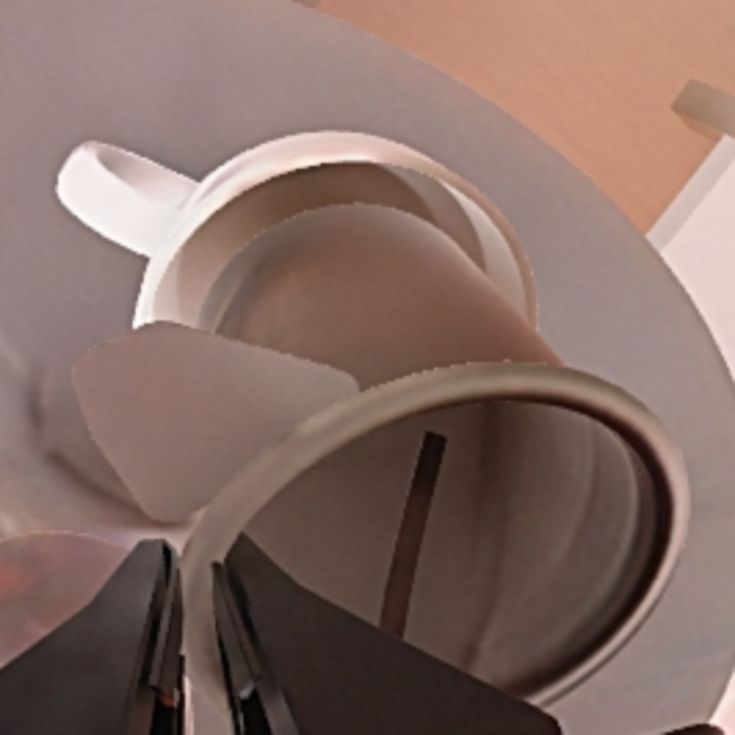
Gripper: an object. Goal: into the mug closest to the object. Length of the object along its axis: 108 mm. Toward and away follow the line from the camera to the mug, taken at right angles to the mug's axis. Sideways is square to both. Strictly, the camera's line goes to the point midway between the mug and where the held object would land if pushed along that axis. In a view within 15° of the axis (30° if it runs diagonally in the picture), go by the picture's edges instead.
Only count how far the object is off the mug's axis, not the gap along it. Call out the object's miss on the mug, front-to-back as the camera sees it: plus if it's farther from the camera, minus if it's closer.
-4.3 mm
